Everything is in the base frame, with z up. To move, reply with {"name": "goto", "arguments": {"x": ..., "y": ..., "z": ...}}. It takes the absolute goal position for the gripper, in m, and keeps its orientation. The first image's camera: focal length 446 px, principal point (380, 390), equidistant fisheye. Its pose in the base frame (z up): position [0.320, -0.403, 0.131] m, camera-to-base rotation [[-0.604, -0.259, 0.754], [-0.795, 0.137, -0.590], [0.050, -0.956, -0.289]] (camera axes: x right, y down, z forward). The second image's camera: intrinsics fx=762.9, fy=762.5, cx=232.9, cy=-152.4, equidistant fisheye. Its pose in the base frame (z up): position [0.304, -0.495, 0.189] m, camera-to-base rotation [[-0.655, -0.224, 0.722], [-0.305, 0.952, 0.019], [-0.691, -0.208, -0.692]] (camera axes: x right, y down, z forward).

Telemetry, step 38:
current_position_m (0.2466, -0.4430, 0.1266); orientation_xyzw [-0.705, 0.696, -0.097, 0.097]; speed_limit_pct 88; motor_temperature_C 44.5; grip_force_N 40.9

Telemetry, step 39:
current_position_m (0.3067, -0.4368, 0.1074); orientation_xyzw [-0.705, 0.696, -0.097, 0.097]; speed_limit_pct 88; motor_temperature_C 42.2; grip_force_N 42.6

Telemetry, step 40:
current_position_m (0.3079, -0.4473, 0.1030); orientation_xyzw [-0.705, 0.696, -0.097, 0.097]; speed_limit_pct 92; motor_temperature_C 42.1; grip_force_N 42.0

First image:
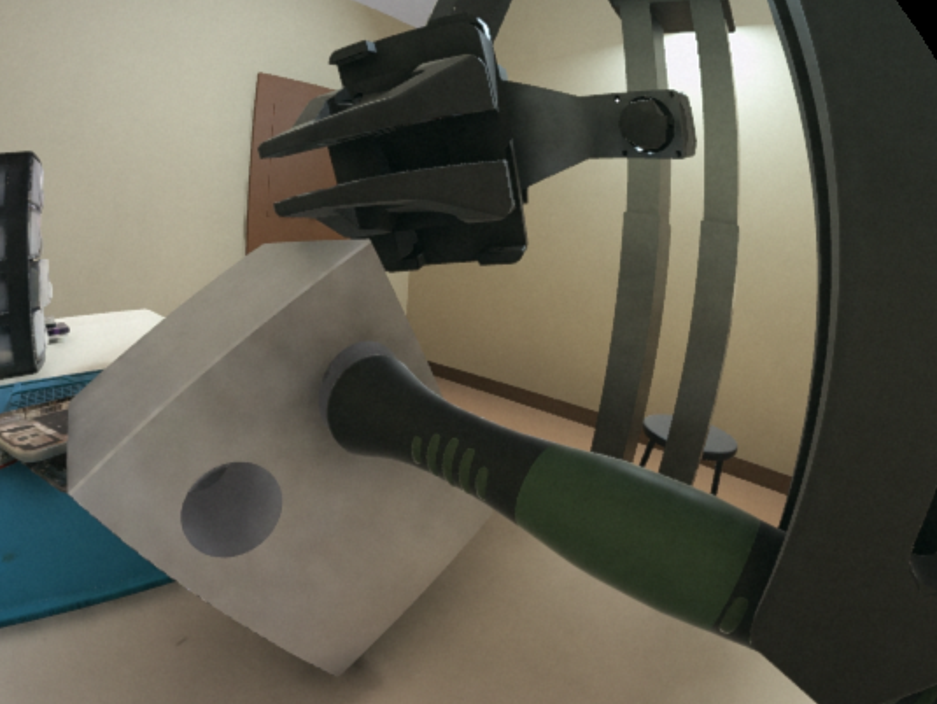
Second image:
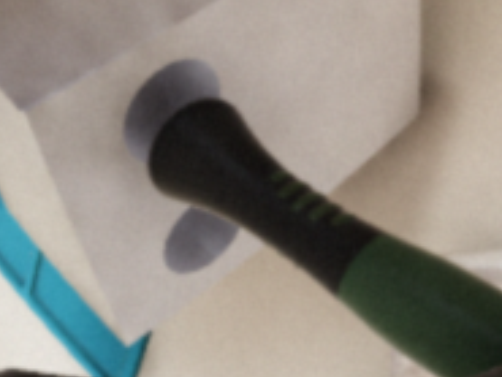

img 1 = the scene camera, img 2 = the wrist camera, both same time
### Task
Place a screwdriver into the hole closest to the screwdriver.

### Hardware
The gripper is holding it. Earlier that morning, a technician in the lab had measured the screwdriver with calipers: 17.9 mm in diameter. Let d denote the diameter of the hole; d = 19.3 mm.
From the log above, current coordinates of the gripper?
(0.3079, -0.4473, 0.1030)

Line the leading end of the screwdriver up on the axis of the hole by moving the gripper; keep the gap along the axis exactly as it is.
{"name": "goto", "arguments": {"x": 0.3079, "y": -0.4502, "z": 0.1032}}

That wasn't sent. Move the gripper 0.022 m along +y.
{"name": "goto", "arguments": {"x": 0.3079, "y": -0.4253, "z": 0.1030}}
